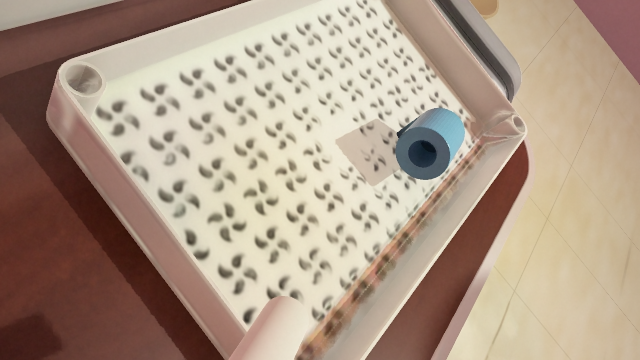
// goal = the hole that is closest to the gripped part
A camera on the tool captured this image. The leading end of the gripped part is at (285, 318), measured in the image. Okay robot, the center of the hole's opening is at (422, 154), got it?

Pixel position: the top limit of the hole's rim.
(423, 140)
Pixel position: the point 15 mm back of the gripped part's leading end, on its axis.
(272, 341)
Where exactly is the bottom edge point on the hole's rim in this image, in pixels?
(421, 167)
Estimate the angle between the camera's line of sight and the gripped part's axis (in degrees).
30
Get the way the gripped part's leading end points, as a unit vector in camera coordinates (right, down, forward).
[0.19, -0.20, 0.96]
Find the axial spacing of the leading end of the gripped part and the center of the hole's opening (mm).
176.1
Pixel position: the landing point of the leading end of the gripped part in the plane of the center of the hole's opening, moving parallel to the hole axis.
(422, 149)
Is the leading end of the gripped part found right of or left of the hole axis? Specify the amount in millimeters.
0.4 mm left
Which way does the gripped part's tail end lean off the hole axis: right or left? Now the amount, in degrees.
13° right
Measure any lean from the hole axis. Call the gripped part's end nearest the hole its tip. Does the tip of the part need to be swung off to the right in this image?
Yes.
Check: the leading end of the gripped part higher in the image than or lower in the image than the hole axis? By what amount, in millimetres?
3.0 mm higher
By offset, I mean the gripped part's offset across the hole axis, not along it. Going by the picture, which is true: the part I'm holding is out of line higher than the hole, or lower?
higher
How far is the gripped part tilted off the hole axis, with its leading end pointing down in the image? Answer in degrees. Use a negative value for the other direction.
11
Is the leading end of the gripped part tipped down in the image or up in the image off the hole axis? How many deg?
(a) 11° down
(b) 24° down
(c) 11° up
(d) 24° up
a
